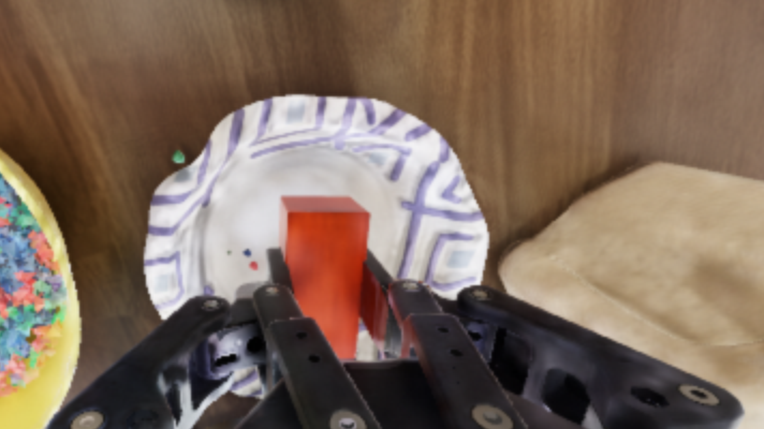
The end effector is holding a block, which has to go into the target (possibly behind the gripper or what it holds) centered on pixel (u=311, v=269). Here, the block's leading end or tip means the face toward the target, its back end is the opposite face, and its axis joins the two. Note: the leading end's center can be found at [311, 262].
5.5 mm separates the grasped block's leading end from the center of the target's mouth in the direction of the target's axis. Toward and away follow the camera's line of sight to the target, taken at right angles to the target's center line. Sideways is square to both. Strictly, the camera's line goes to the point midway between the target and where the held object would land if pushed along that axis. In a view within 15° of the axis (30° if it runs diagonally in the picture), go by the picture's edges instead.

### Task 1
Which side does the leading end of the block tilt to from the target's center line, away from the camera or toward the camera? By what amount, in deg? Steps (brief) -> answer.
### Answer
If it were straight, the block would be seen about 26° from end-on
It's seen about 23° from end-on
Its back end leans 26 - 23 = 3° toward the camera, so its leading end points away from the camera
So: 3 degrees away

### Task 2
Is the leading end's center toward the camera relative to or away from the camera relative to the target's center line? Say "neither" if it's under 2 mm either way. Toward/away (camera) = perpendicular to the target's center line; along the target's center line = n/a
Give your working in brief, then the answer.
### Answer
Leading end at [311, 262], target at [311, 269]
Gap along the axis ≈ 5.5 mm
Pushed straight in, it lands at [309, 257]
Its miss has a component of 11.3 px toward the camera
Scale that way ≈ 2.02 px/mm
Offset = 11.3 / 2.02 = 5.6 mm
So: Toward
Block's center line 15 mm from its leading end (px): [317, 276]
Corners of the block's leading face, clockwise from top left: [279, 195], [350, 195], [339, 323], [275, 324]
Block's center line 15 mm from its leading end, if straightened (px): [318, 278]
